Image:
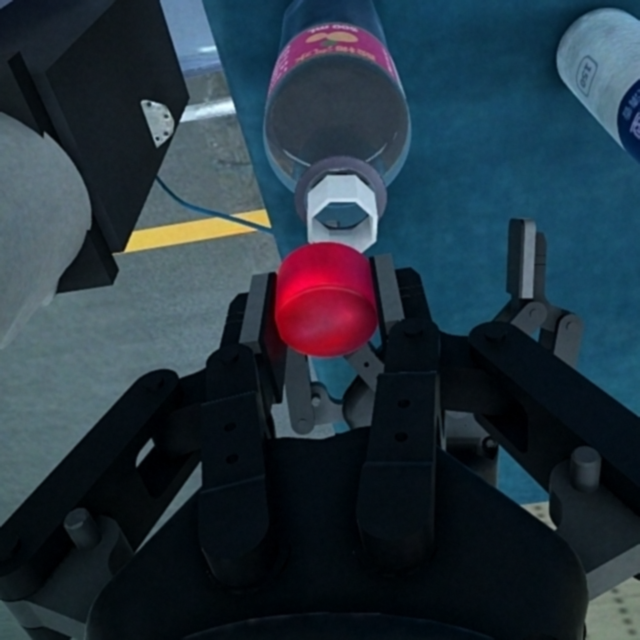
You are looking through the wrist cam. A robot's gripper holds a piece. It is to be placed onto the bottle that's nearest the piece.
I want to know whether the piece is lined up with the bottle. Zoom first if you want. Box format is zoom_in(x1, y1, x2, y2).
zoom_in(250, 170, 430, 350)
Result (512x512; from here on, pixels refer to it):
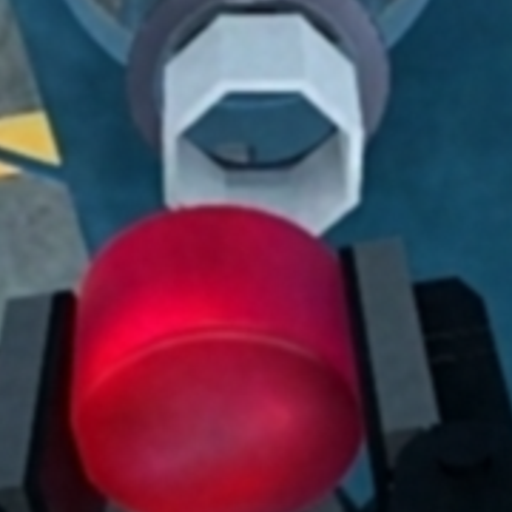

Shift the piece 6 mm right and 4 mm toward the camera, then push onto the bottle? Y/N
No. Swing the piece's rear end 4° toward the camera, pivoting on its leading end. Then make that move, and guide it straight on.

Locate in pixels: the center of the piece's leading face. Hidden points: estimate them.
(215, 317)

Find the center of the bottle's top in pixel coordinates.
(262, 168)

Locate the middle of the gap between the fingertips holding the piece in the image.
(219, 373)

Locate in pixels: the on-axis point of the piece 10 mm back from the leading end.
(217, 378)

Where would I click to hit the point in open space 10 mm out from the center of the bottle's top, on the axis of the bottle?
(264, 214)

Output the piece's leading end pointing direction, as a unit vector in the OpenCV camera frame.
[-0.01, -0.68, 0.73]

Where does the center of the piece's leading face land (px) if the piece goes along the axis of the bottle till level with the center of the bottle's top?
(213, 202)

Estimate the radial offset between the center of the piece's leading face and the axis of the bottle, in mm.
7
